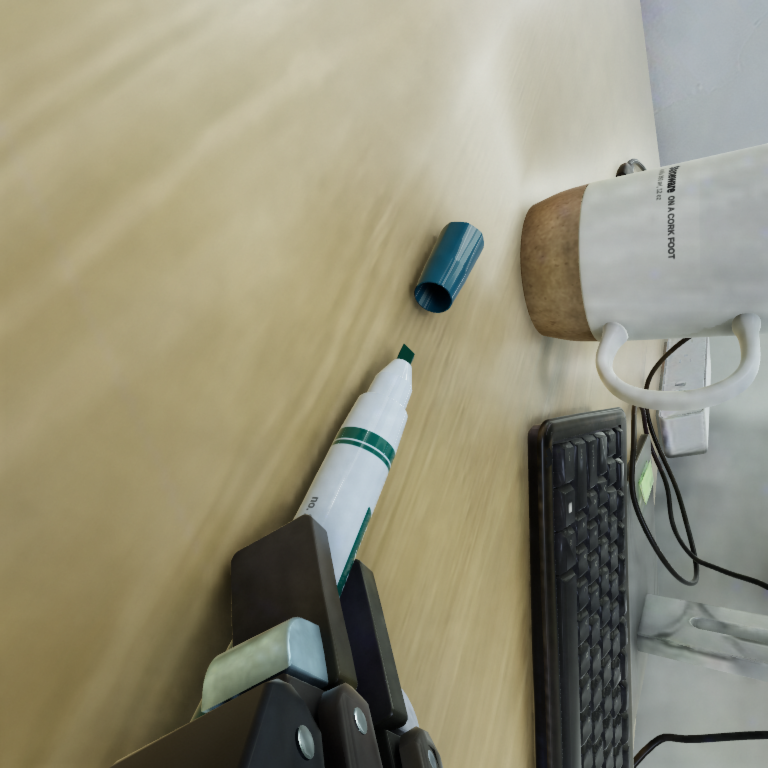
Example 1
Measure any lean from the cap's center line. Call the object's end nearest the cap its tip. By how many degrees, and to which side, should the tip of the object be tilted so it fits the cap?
2° to the right
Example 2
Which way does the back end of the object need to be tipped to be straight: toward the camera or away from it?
The back end needs to be tipped toward the camera.
